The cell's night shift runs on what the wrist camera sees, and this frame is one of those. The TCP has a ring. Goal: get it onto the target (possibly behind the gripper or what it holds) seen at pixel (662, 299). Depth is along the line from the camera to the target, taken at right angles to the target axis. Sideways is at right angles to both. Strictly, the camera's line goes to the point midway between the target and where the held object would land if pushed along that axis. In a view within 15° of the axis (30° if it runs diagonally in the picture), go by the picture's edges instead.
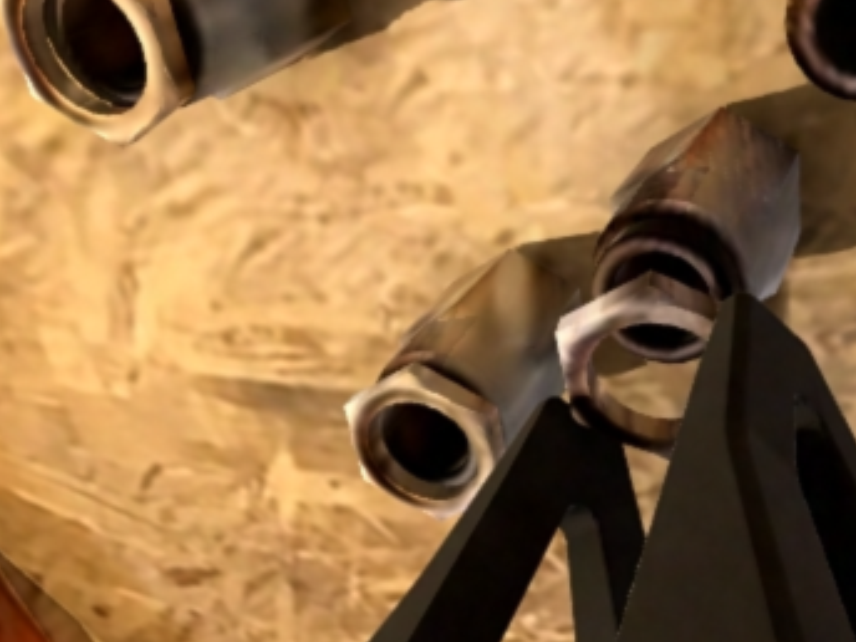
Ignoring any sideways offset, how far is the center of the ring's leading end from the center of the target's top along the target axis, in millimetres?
16.5 mm
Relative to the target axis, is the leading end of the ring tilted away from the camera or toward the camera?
toward
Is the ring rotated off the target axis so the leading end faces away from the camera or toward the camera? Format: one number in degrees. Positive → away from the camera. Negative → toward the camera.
-5
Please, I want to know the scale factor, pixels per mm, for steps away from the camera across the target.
6.0
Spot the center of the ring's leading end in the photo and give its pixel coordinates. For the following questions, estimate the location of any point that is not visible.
(663, 363)
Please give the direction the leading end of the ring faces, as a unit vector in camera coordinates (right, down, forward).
[0.11, -0.67, 0.74]
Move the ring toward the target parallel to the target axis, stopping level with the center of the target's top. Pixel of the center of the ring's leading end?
(693, 307)
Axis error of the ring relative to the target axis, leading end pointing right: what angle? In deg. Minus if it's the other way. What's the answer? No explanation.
-10
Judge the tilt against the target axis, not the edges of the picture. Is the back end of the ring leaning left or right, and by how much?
Right, 10°
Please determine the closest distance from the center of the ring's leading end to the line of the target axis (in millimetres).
4.7 mm
